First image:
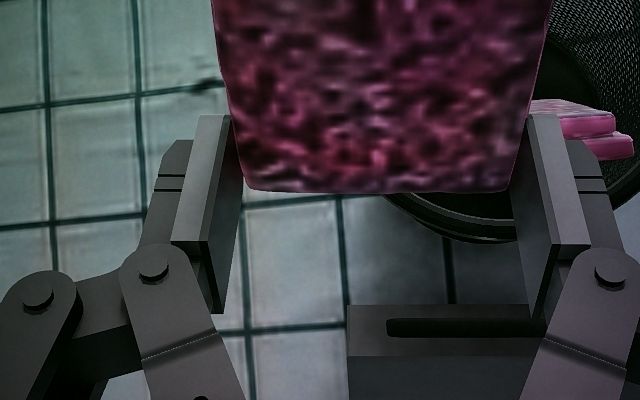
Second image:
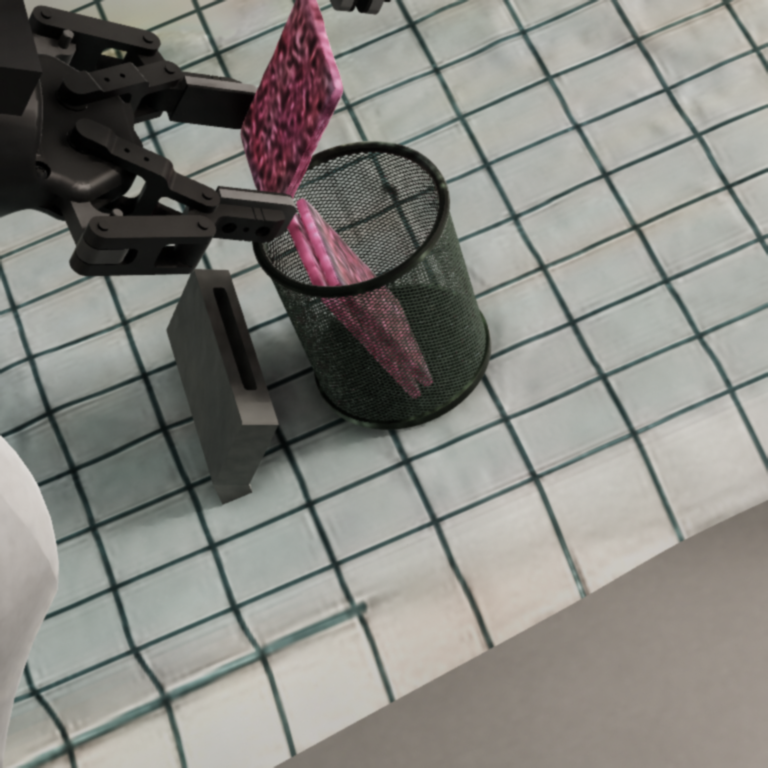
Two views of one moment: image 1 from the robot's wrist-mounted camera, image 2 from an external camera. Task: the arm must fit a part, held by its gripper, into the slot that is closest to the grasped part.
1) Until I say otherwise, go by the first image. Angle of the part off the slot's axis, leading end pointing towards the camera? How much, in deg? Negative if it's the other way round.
0
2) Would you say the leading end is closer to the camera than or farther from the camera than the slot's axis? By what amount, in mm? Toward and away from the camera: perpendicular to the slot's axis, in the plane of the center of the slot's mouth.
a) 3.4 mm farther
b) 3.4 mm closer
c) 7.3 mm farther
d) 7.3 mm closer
d
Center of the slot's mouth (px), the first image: x=491, y=327
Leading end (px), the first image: x=376, y=188
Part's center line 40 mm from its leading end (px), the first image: x=378, y=52
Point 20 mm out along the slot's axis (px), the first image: x=499, y=290
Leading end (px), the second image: x=257, y=182
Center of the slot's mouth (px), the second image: x=234, y=338
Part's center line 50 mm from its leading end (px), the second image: x=293, y=103
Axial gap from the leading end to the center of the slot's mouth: 66.4 mm
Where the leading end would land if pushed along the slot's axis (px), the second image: x=213, y=282
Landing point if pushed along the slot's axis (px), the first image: x=376, y=333
